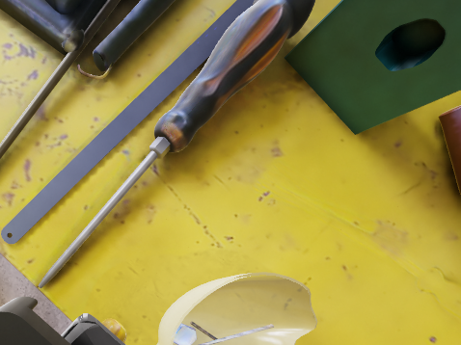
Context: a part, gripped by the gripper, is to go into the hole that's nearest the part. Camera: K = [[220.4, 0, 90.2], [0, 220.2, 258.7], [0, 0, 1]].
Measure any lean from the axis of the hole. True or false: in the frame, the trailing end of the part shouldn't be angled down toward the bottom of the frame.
True
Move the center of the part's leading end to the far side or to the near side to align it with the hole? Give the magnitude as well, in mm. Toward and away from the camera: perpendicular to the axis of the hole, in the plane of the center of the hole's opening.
13 mm to the near side
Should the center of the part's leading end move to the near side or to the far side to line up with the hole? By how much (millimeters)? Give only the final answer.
13 mm to the near side
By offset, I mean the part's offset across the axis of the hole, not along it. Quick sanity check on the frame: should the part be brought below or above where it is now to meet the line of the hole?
Above
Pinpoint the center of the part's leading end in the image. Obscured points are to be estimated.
(120, 324)
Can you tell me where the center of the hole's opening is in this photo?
(406, 46)
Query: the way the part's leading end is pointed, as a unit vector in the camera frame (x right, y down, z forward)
[0.66, -0.75, -0.05]
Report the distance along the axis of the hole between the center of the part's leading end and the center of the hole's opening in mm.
210 mm
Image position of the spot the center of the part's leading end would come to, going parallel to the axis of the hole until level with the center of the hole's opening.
(384, 72)
